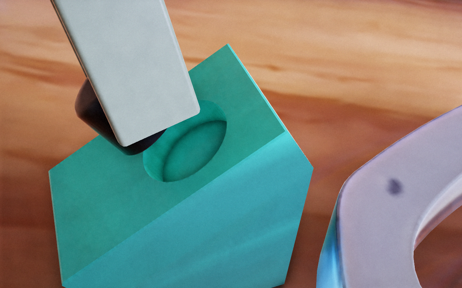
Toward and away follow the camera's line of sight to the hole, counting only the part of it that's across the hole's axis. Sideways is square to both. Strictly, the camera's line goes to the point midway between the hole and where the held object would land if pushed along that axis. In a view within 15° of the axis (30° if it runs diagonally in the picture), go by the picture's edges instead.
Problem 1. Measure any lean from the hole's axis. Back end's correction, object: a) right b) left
a
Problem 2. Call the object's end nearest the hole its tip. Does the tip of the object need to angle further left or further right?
Further left
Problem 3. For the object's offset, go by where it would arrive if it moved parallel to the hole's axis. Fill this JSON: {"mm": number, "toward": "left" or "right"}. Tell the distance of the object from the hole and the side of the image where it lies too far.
{"mm": 2, "toward": "left"}
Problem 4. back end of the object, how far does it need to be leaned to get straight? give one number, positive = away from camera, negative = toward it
-12°
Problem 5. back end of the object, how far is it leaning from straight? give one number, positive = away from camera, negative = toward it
+12°
